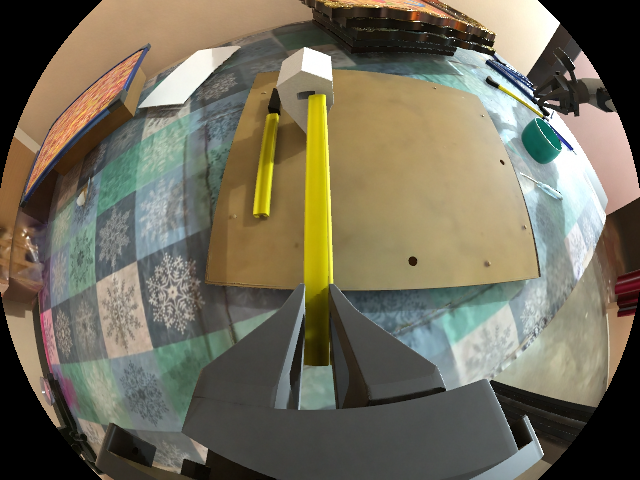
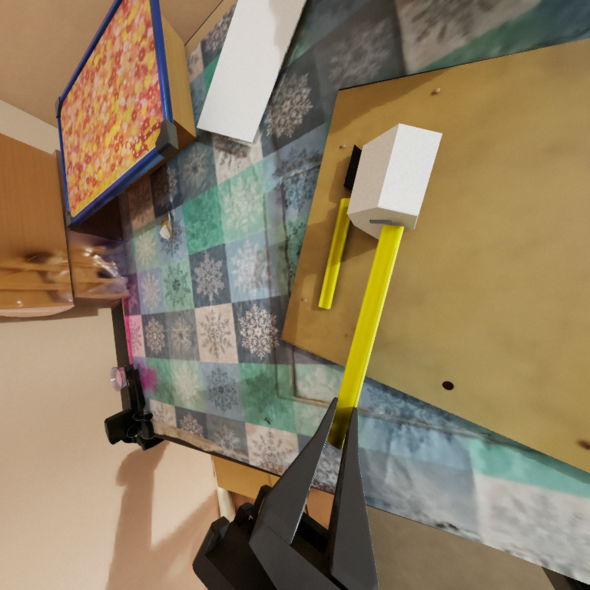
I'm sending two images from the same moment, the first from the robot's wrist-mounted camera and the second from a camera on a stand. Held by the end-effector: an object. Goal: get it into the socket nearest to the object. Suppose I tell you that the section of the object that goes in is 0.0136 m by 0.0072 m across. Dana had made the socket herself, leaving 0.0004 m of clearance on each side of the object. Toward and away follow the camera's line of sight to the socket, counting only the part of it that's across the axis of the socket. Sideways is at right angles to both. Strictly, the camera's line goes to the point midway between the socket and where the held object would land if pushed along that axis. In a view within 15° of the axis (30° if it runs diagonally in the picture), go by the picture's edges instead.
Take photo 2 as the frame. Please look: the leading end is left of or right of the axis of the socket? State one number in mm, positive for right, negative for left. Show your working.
Leading end at x=392, y=226, socket at x=380, y=221
Gap along the axis ≈ 2.6 mm
Pushed straight in, it lands at x=394, y=223
Its miss has a component of 13.5 px right
Scale that way ≈ 1.59 px/mm
Offset = 13.5 / 1.59 = 8.5 mm
Final answer: 8.5

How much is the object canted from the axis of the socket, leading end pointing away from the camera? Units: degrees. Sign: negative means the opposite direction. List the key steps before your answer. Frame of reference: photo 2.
If it were straight, the object would be seen about 72° from end-on
It's seen about 75° from end-on
Its back end leans 75 - 72 = 3° away from the camera, so its leading end points toward the camera
Final answer: -3
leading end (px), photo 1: x=317, y=97
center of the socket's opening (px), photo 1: x=306, y=95
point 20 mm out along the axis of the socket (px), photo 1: x=304, y=110
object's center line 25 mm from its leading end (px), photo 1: x=317, y=119
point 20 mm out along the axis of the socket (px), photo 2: x=372, y=250
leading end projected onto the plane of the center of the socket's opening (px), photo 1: x=317, y=95

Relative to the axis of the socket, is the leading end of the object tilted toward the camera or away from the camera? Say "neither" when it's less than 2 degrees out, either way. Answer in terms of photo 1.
toward

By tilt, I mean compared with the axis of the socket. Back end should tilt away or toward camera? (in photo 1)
toward
